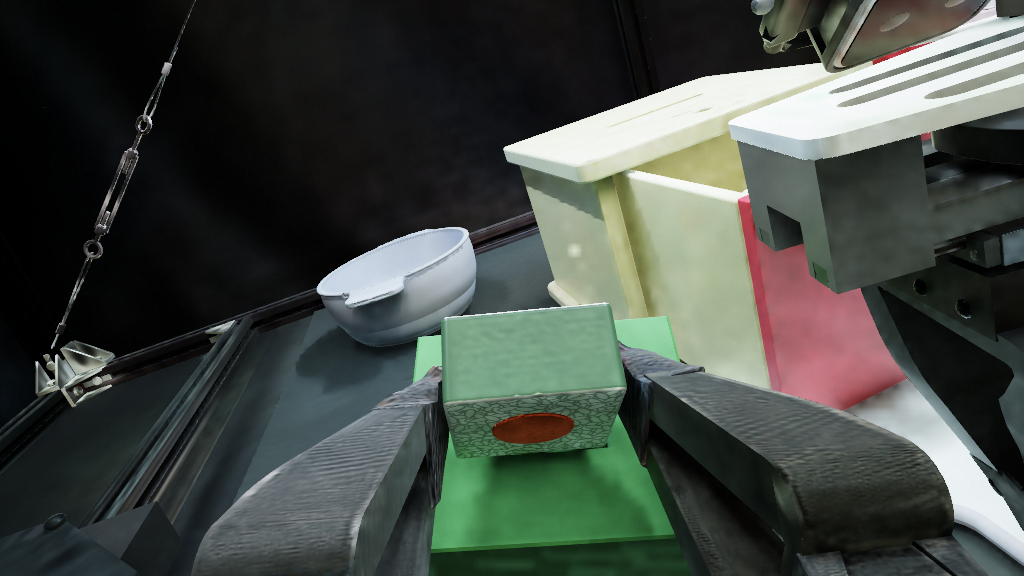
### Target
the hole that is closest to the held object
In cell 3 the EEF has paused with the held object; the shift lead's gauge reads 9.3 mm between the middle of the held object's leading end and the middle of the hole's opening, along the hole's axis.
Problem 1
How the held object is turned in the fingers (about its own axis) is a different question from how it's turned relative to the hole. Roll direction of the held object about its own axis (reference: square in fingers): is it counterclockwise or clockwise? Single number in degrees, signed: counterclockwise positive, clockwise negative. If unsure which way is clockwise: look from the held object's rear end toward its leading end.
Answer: -1

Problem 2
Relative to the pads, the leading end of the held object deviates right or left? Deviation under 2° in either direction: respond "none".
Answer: none

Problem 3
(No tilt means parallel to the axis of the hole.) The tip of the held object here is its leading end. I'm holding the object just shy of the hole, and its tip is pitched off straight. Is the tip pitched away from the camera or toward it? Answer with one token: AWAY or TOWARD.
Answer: AWAY

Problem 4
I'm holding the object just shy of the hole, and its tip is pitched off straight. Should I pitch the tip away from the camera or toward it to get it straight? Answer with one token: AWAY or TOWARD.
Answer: TOWARD

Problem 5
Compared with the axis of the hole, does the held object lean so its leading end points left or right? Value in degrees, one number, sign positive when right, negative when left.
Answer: -4

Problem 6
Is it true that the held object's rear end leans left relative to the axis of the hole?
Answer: no

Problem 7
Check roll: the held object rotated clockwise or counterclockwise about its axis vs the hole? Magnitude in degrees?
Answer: 3° counterclockwise

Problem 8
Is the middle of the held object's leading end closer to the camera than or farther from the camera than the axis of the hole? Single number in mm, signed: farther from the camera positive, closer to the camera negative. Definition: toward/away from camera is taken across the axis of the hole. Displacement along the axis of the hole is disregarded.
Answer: -4

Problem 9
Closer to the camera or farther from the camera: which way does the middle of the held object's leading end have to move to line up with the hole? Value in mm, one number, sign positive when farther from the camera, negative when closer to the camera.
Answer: +4

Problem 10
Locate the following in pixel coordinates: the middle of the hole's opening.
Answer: (537, 414)

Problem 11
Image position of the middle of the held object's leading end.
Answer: (527, 412)

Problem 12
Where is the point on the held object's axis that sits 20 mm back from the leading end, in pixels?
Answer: (527, 382)

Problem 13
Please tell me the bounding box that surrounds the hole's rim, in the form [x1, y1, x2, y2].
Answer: [466, 374, 614, 458]

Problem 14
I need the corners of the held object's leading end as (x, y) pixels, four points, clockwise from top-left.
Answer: (453, 380), (592, 368), (605, 447), (456, 460)

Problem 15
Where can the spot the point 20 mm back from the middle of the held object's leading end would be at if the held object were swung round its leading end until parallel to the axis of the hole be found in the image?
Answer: (519, 367)

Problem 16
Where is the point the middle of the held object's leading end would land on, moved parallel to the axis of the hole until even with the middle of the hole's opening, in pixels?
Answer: (530, 430)

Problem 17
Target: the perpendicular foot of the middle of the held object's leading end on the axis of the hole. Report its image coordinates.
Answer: (535, 396)
